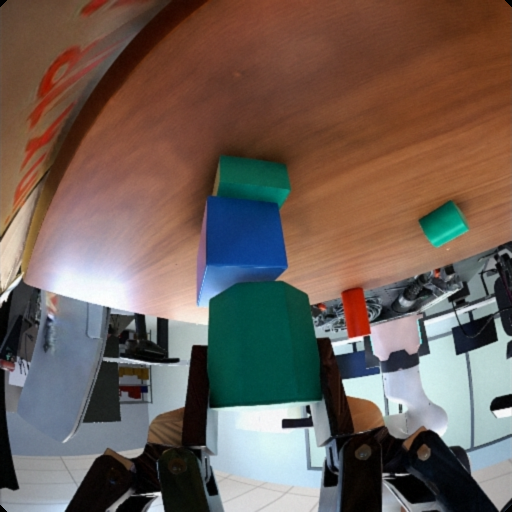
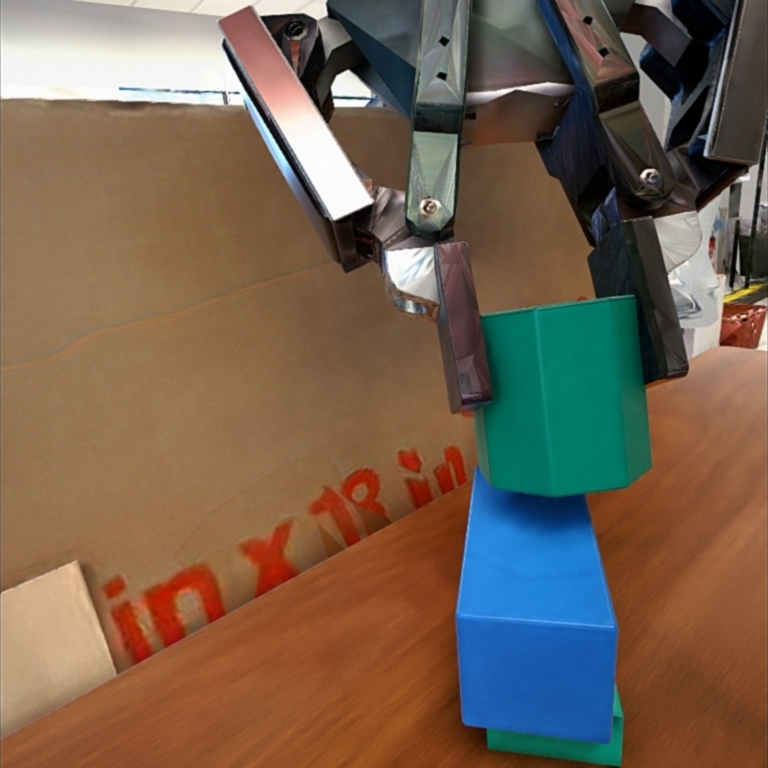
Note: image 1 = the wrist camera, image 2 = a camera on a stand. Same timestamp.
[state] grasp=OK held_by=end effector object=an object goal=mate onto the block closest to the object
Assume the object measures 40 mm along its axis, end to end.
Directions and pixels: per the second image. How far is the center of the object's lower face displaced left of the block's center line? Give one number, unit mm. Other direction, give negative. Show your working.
Leading end at [561, 470], block at [528, 525]
Gap along the axis ≈ 8.7 mm
Pushed straight on, it lands at [560, 501]
Its miss has a component of 32.1 px right
Scale that way ≈ 4.32 px/mm
Offset = 32.1 / 4.32 = 7.4 mm
Answer: -7.4
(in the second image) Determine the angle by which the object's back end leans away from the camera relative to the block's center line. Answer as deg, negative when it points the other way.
+13
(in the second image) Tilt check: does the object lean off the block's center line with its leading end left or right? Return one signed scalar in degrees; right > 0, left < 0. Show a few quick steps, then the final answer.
Leading end at [561, 470]
30 mm back along its center line: [549, 349]
If it were straight, that would be at [562, 353]
The difference has a component of 12.4 px left
At about 4.51 px/mm, that's 12.4 / 4.51 = 2.7 mm
Its back end leans asin(2.7 / 30) = 5° that way, so its leading end points right
Answer: +5
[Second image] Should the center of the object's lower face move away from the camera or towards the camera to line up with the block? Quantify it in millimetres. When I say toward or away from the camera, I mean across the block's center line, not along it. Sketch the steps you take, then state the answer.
The second image: leading end at [561, 470], block at [528, 525]
The first image: leading end at [258, 305], block at [232, 292]
Let g be the gap along the axis, d the offset away from the second image's camera, and s the offset to the right in the second image
s ≈ 7.4 mm
In the second image it looks 13.4 mm out along the axis: 0.82 g + 0.57 d - 0.02 s = 13.4
In the first image it looks 5.8 mm out along the axis: 0.96 g - 0.27 d + 0.07 s = 5.8
Solving: g = 8.7 mm, d = 11.3 mm
Answer: towards, 11.3 mm
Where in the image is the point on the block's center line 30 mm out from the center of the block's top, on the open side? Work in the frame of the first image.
[236, 360]
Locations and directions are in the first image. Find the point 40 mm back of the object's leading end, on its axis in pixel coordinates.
[266, 407]
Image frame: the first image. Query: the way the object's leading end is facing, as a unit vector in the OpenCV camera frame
[-0.06, -0.78, 0.62]
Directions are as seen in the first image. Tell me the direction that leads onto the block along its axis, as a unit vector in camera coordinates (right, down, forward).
[-0.08, -0.91, 0.42]
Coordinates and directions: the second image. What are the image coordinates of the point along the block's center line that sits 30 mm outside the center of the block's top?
[527, 407]
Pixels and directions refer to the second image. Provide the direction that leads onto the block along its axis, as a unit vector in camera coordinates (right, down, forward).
[0.10, 0.94, 0.32]
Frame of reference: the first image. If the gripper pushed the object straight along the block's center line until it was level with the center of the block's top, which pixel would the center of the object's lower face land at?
[257, 285]
